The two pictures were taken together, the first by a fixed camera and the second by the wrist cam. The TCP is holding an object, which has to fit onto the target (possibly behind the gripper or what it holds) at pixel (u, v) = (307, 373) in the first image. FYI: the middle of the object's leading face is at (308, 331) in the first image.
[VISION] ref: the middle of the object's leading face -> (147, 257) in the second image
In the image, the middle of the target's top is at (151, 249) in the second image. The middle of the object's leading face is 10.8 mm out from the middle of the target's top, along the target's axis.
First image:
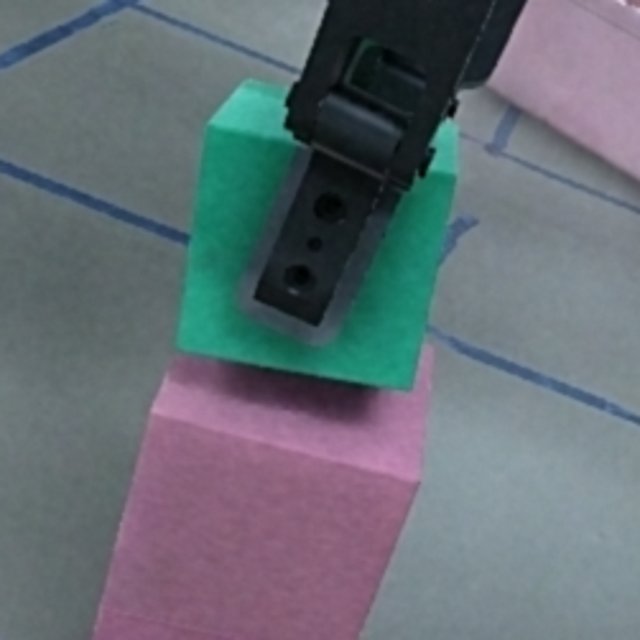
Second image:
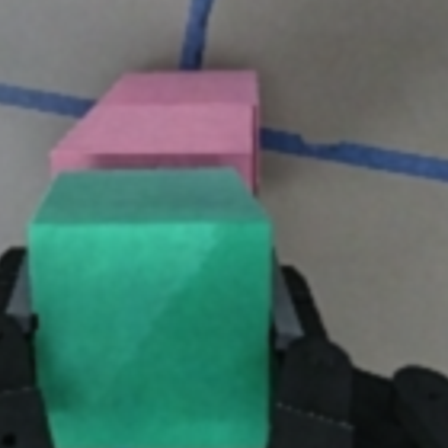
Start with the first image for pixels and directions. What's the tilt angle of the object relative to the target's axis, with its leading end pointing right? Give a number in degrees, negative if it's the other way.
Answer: 7
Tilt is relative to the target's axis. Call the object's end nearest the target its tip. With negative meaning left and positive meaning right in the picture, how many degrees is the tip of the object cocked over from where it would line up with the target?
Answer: 7°
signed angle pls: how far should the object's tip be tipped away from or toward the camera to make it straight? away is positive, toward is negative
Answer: +9°
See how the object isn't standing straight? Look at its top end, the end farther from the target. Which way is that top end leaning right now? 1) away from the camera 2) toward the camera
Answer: 1
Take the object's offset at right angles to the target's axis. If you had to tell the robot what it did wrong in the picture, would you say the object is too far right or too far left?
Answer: I'd say it's too far left.
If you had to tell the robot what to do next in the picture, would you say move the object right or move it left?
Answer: I'd say move it right.
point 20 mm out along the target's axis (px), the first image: (330, 303)
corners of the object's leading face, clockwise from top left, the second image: (57, 170), (235, 166), (234, 340), (65, 342)
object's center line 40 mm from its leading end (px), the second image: (150, 321)
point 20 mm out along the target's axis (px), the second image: (141, 282)
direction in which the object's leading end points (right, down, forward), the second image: [0.04, -0.18, 0.98]
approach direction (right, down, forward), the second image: [0.19, -0.30, 0.94]
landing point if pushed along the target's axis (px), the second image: (153, 240)
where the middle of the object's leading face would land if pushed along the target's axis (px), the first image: (296, 369)
